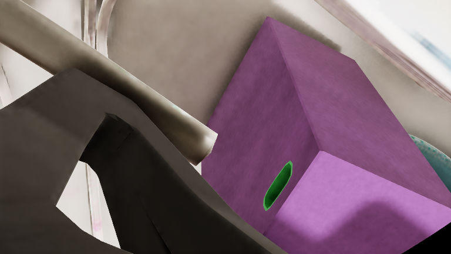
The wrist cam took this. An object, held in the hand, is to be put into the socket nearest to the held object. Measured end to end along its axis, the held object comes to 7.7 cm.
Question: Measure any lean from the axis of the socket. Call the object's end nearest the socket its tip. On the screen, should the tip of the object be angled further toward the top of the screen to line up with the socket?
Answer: Yes
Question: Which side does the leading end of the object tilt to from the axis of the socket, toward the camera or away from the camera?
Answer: Toward
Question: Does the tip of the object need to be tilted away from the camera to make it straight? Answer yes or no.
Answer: yes
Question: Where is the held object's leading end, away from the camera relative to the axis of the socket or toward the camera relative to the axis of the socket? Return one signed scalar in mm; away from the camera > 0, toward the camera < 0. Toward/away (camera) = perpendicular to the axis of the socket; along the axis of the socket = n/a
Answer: -0.7
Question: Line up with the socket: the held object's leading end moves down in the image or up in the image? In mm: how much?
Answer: Down, 0.9 mm
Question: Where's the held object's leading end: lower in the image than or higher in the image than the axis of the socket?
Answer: Higher
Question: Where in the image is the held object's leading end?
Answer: [210, 152]
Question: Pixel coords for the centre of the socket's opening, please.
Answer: [277, 185]
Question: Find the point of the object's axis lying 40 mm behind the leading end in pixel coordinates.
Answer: [24, 35]
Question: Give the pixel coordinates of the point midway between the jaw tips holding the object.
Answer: [95, 91]
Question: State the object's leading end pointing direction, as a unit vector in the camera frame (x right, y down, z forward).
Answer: [0.84, 0.53, 0.10]
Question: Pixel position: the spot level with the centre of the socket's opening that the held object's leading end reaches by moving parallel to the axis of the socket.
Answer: [280, 182]
